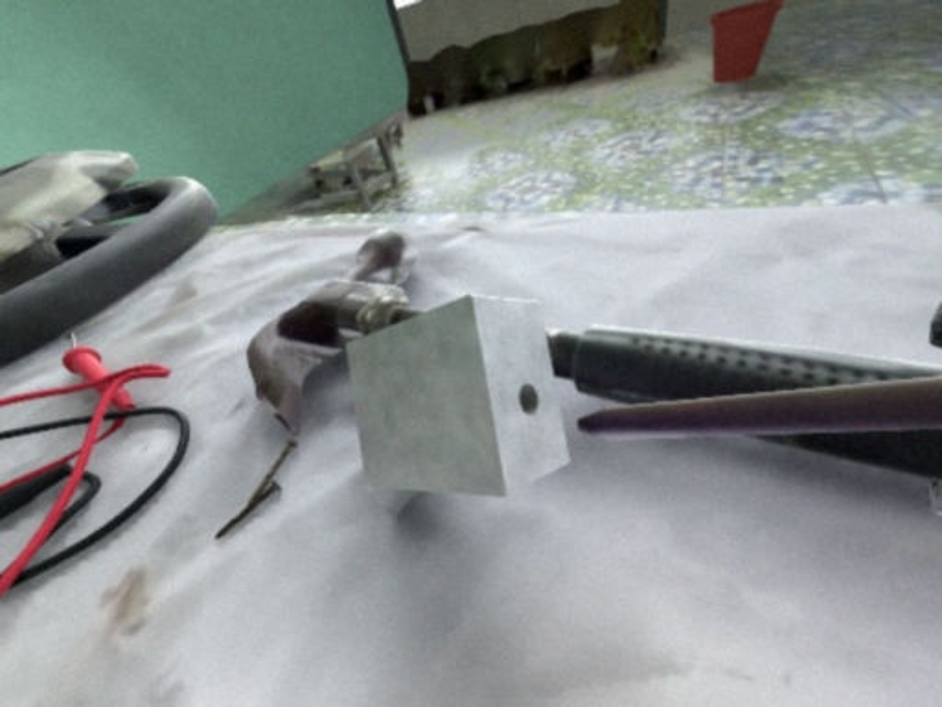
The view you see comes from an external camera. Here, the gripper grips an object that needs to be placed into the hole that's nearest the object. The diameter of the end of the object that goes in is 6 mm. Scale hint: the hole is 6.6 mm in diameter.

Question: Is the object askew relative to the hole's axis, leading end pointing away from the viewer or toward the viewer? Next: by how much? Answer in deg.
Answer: 0°
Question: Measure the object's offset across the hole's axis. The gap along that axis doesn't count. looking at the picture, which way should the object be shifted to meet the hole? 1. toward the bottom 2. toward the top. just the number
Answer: 2
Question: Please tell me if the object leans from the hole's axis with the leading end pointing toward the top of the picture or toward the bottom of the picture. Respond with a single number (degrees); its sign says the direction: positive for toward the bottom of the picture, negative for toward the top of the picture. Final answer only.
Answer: 0
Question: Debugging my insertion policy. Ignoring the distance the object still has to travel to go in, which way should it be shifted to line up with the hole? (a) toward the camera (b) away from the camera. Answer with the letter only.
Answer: a
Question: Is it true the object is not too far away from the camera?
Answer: No
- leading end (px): [581, 425]
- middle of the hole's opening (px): [529, 399]
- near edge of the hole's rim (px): [519, 399]
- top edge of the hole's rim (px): [527, 383]
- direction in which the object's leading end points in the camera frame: [-0.72, 0.18, 0.67]
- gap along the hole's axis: 8.7 mm
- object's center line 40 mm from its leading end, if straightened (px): [861, 405]
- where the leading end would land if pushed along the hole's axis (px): [543, 427]
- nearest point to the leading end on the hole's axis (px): [566, 394]
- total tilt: 0°
